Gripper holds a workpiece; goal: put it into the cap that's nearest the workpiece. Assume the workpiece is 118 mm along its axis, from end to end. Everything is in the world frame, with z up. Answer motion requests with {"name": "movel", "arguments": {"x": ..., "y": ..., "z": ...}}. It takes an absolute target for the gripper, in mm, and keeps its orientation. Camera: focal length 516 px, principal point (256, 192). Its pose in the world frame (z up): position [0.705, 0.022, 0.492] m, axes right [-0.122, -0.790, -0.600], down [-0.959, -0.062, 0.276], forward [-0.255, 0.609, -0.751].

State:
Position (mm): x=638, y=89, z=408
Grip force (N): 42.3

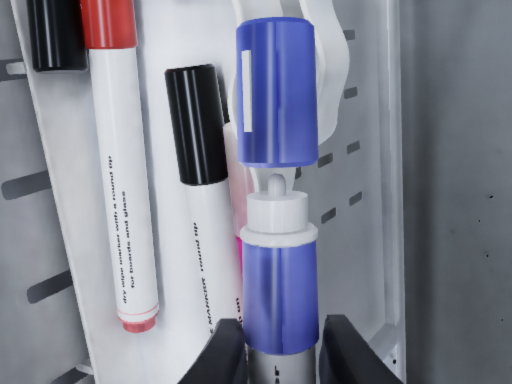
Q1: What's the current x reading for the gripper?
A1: 638 mm
